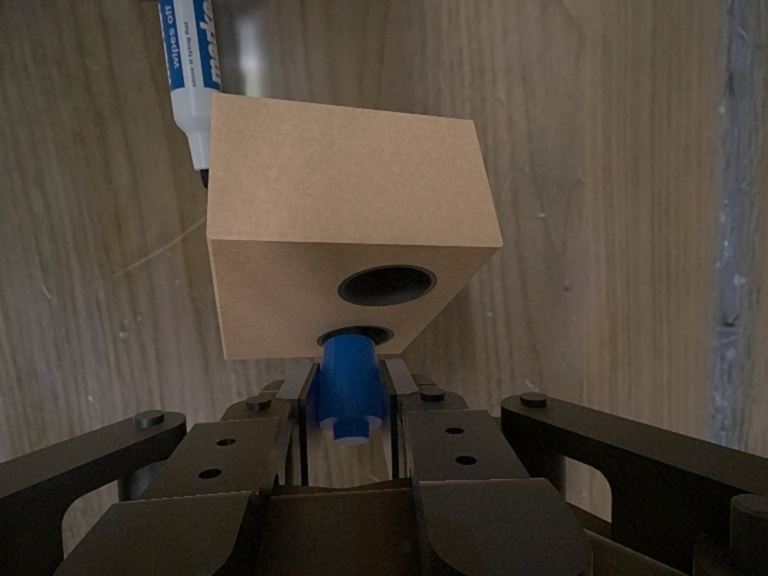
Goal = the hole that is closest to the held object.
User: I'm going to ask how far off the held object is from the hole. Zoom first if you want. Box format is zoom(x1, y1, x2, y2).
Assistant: zoom(230, 260, 440, 470)
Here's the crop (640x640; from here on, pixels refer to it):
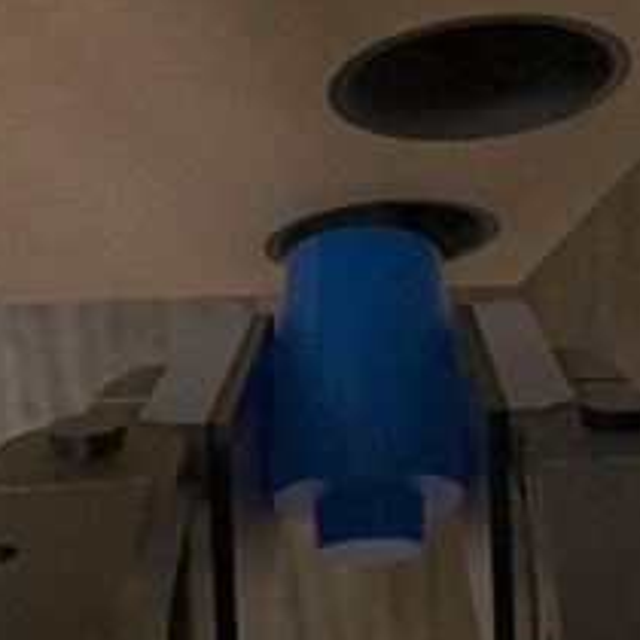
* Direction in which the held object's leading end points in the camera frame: [-0.06, -0.85, 0.52]
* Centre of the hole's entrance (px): [383, 240]
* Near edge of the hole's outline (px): [381, 205]
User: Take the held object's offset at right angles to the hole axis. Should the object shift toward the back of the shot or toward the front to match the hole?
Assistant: Toward the back
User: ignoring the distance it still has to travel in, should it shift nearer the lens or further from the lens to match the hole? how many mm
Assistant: further from the lens, 3.1 mm
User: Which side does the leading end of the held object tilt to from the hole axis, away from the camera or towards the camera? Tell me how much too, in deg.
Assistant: Away, 7 deg
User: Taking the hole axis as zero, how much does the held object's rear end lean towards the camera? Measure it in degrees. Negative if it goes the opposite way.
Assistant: 7
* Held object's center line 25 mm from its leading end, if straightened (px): [386, 520]
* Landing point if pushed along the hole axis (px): [360, 232]
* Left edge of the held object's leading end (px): [284, 262]
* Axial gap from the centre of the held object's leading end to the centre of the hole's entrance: 2.7 mm
